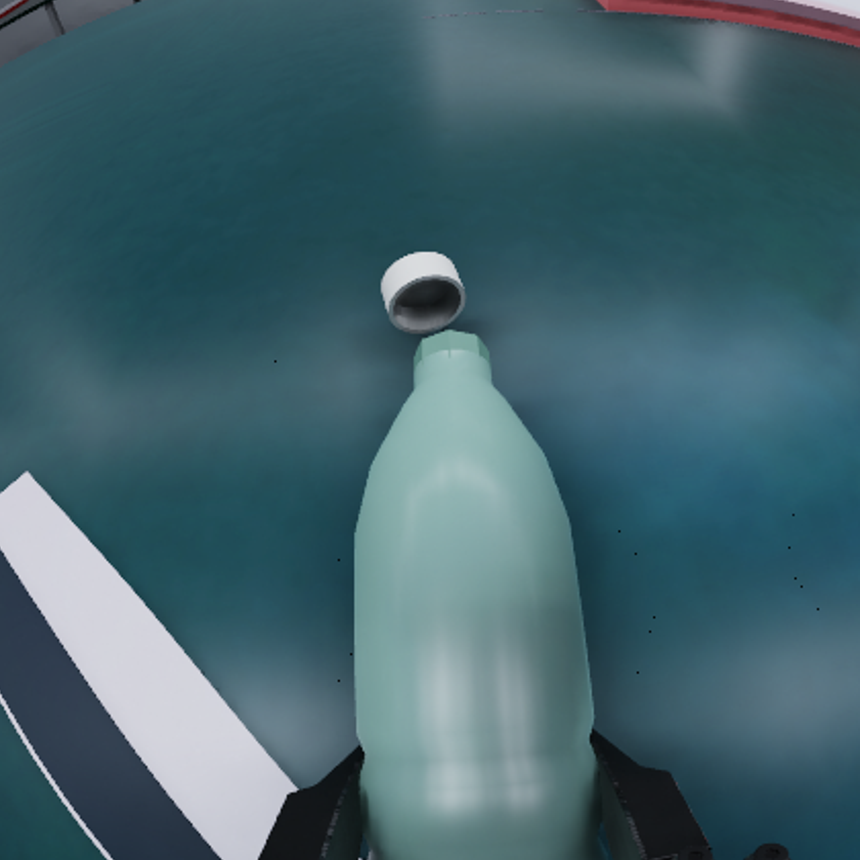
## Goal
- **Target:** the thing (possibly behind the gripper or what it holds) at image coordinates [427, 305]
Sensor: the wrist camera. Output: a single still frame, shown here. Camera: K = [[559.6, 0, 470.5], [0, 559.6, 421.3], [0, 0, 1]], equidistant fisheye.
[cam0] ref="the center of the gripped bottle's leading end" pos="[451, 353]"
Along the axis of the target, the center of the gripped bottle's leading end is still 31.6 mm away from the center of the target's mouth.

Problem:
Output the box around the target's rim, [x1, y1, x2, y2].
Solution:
[393, 278, 460, 330]
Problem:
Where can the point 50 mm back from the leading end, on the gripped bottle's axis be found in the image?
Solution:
[459, 491]
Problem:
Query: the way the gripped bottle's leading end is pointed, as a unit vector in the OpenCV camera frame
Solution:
[-0.07, -0.86, 0.51]
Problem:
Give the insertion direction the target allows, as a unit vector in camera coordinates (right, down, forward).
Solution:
[-0.29, -0.81, 0.52]
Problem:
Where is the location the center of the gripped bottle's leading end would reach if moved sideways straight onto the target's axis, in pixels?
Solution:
[449, 367]
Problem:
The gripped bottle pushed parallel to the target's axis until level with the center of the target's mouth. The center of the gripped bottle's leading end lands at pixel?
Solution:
[428, 291]
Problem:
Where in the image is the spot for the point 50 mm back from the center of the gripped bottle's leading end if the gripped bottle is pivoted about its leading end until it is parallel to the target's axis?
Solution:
[498, 482]
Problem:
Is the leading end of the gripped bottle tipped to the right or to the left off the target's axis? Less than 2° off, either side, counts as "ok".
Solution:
right
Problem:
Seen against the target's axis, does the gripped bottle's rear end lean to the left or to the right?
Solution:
left
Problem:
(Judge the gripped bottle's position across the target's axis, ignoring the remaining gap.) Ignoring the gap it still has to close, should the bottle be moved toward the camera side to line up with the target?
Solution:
No
